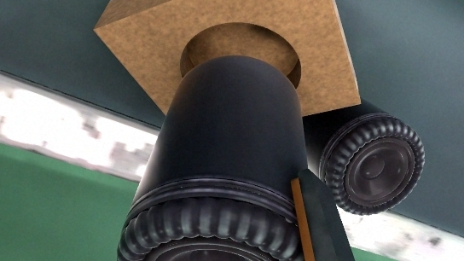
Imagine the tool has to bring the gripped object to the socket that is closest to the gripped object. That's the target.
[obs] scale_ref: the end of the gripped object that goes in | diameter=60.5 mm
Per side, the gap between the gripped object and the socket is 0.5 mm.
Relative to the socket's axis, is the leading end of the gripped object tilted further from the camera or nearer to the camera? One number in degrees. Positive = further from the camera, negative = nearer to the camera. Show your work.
Leading end at [237, 106]
50 mm back along its center line: [227, 186]
If it were straight, that would be at [226, 200]
The difference has a component of 11.8 px nearer to the camera
At about 1.3 px/mm, that's 11.8 / 1.3 = 9.1 mm
Its back end leans asin(9.1 / 50) = 10° that way, so its leading end points further from the camera
Final answer: 10

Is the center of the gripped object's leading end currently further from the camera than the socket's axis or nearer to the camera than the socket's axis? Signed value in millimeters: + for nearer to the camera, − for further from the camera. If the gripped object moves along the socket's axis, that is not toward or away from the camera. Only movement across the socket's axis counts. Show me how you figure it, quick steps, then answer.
Leading end at [237, 106], socket at [240, 73]
Gap along the axis ≈ 18.9 mm
Pushed straight in, it lands at [240, 80]
Its miss has a component of 6.4 px further from the camera
Scale that way ≈ 1.43 px/mm
Offset = 6.4 / 1.43 = 4.5 mm
Final answer: -4.5
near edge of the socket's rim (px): [245, 22]
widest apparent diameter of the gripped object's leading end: 120 px
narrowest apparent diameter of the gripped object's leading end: 96 px
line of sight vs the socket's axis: 42 degrees
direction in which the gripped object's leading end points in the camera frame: [0.08, -0.60, 0.80]
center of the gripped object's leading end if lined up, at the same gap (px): [237, 100]
